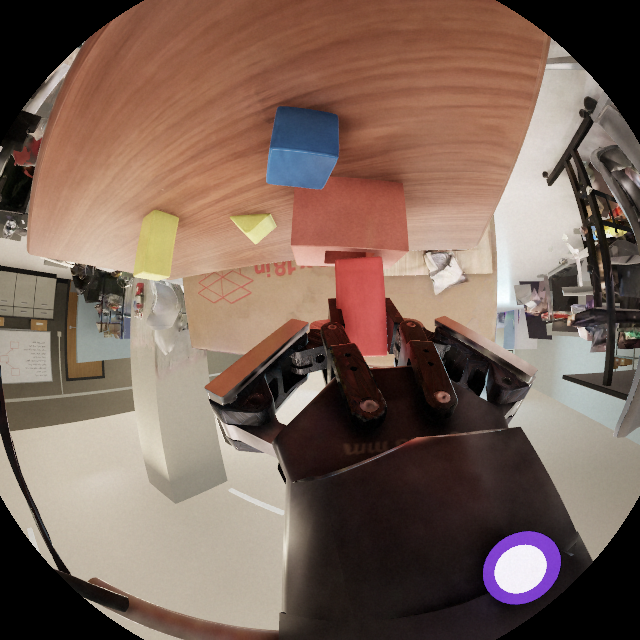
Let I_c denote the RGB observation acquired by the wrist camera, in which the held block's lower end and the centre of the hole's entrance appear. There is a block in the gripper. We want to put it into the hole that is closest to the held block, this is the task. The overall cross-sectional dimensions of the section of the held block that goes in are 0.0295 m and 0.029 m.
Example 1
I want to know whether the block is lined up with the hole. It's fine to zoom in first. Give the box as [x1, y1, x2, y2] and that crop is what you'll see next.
[290, 210, 450, 370]
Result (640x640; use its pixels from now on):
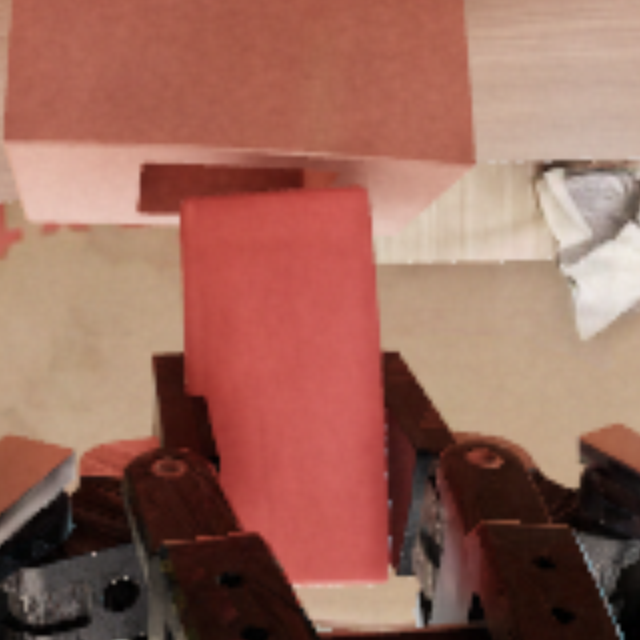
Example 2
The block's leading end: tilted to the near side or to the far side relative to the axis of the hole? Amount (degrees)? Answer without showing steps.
0°
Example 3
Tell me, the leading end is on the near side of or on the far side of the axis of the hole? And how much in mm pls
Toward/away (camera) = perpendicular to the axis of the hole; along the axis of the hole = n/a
Unclear from this view: somewhere between 11.0 mm to the near side and 0.0 mm. I'd look again from closer, or from another side.
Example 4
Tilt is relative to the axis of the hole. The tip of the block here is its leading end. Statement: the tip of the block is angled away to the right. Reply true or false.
false
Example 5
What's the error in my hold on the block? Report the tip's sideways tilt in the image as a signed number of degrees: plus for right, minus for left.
-3°
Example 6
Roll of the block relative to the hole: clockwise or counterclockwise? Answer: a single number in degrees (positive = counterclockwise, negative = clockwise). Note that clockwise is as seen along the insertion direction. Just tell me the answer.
+13
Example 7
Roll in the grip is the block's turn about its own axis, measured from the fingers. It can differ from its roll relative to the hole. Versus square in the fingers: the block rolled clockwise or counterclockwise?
counterclockwise
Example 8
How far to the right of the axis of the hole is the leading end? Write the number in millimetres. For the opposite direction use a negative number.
+8.2
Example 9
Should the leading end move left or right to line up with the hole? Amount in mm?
8.2 mm left
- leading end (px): (278, 212)
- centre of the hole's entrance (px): (230, 193)
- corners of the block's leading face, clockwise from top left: (177, 194), (369, 181), (364, 228), (202, 238)
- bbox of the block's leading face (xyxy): [177, 181, 369, 238]
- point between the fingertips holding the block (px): (271, 403)
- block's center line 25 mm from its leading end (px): (287, 361)
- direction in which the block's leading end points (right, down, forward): [-0.03, -1.00, 0.05]
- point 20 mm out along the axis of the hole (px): (229, 304)
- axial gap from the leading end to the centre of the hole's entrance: 5.9 mm
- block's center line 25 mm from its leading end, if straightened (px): (278, 361)
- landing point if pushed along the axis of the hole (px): (278, 178)
